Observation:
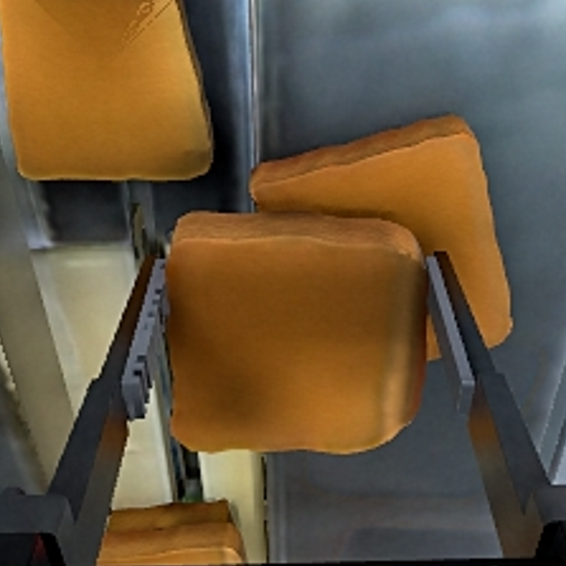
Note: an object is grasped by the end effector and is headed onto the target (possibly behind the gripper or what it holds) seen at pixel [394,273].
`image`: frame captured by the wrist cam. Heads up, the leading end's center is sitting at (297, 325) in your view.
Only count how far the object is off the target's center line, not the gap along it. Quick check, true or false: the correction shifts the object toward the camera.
True

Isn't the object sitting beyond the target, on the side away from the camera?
Yes

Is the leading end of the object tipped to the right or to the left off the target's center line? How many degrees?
2° right
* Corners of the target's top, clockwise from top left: (244, 189), (483, 126), (518, 342), (324, 388)
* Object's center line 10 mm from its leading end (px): (297, 350)
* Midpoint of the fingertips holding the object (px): (296, 270)
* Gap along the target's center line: 5 mm
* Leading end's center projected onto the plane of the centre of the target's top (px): (296, 313)
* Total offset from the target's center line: 35 mm
